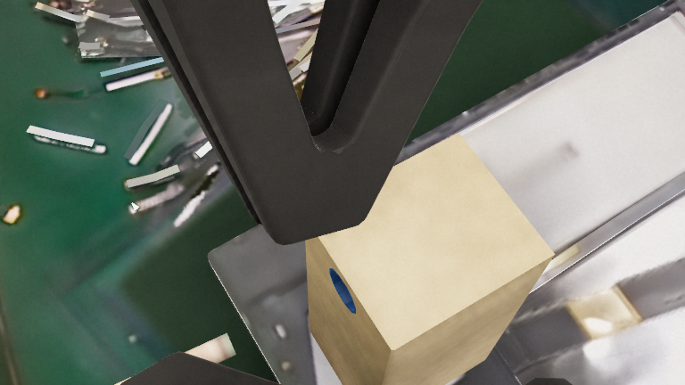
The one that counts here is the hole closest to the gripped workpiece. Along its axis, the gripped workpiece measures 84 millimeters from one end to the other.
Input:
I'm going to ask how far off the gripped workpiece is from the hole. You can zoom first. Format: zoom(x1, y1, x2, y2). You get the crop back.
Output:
zoom(200, 145, 440, 385)
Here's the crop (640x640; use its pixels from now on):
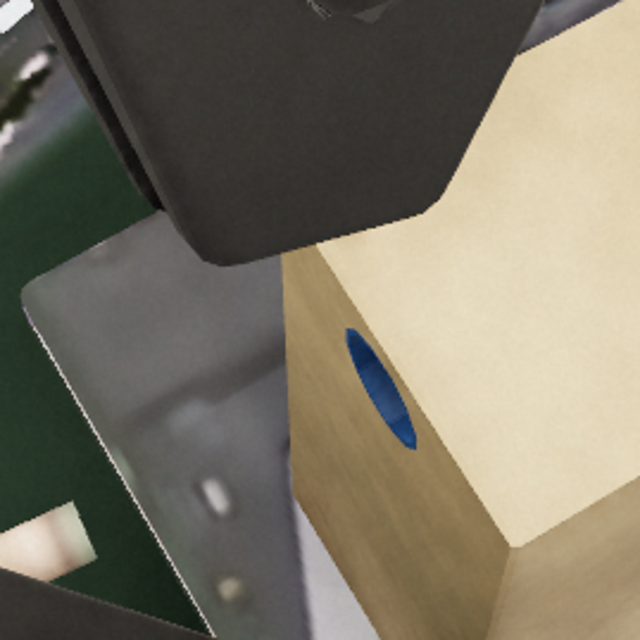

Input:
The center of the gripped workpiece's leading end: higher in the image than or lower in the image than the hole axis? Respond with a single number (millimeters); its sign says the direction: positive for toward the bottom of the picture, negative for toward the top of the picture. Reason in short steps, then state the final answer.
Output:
Leading end at [84, 529], hole at [380, 388]
Gap along the axis ≈ 25.9 mm
Pushed straight in, it lands at [374, 368]
Its miss has a component of 21.0 px toward the top of the picture
Scale that way ≈ 12.53 px/mm
Offset = 21.0 / 12.53 = 1.7 mm
Final answer: -1.7

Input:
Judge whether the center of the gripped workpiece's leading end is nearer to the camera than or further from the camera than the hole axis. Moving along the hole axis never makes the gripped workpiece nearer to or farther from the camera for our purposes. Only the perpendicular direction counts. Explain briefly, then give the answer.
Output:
Leading end at [84, 529], hole at [380, 388]
Gap along the axis ≈ 25.9 mm
Pushed straight in, it lands at [374, 368]
Its miss has a component of 4.8 px nearer to the camera
Scale that way ≈ 2.56 px/mm
Offset = 4.8 / 2.56 = 1.9 mm
Final answer: nearer
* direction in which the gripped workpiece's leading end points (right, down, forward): [0.90, -0.39, 0.18]
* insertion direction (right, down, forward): [0.86, -0.45, 0.26]
